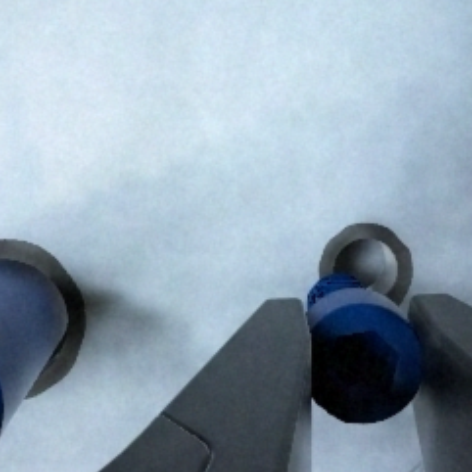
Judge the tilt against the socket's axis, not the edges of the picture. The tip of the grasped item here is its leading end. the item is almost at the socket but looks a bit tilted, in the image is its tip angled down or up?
its tip is angled up.
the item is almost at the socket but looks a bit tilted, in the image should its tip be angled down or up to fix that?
its tip should be angled down.
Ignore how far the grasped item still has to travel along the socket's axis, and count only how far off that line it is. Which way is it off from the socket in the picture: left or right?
Left
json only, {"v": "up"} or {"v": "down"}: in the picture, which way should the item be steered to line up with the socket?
{"v": "up"}
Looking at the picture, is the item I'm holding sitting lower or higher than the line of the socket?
lower
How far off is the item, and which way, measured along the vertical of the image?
3.7 mm toward the bottom
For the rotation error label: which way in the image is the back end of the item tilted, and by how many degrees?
Left, 3°
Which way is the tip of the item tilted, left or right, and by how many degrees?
Right, 3 degrees
